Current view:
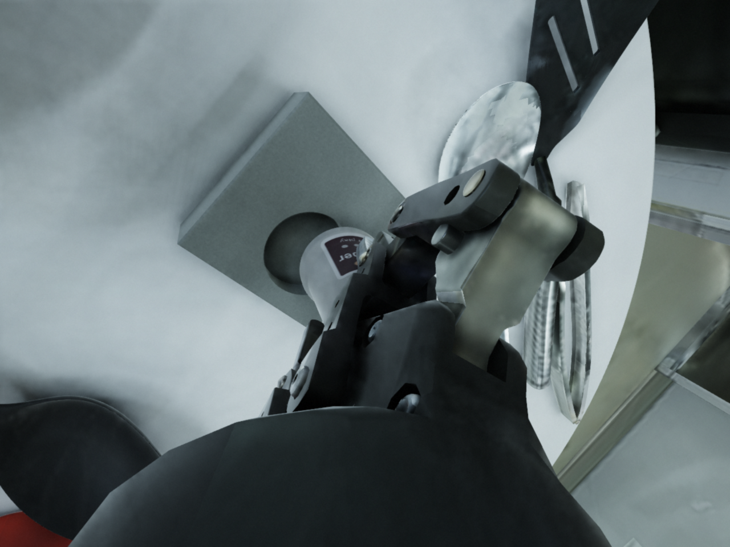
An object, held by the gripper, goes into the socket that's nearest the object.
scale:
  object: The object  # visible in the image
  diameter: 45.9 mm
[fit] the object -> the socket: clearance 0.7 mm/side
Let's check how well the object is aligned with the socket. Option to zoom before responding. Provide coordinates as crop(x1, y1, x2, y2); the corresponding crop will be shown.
crop(190, 100, 450, 360)
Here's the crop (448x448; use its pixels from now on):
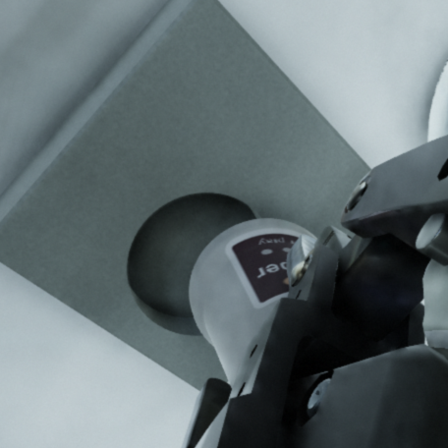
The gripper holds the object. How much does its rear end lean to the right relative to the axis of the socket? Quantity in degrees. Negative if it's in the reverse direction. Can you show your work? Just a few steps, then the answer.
Leading end at [262, 286]
10 mm back along its center line: [269, 301]
If it were straight, that would be at [272, 299]
The difference has a component of 3.3 px to the left
At about 3.23 px/mm, that's 3.3 / 3.23 = 1.0 mm
Its rear end leans asin(1.0 / 10) = 6° that way, so its leading end points to the right
Answer: -6
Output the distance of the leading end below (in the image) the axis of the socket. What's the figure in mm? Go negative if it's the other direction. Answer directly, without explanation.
5.3
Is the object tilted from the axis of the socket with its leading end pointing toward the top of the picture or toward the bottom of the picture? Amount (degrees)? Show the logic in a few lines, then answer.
Leading end at [262, 286]
10 mm back along its center line: [269, 301]
If it were straight, that would be at [272, 299]
The difference has a component of 1.3 px toward the bottom of the picture
At about 3.05 px/mm, that's 1.3 / 3.05 = 0.4 mm
Its rear end leans asin(0.4 / 10) = 2° that way, so its leading end points toward the top of the picture
Answer: 2° up
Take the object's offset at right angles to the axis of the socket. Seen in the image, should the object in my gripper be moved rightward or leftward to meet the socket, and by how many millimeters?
Leftward, 15.6 mm
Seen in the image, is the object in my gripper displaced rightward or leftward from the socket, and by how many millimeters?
Rightward, 15.6 mm
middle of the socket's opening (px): [204, 267]
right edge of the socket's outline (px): [276, 257]
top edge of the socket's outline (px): [199, 192]
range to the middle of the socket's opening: 20.7 cm
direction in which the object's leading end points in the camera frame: [-0.26, -0.44, 0.86]
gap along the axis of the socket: 9.6 mm
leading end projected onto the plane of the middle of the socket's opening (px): [253, 275]
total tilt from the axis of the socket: 6°
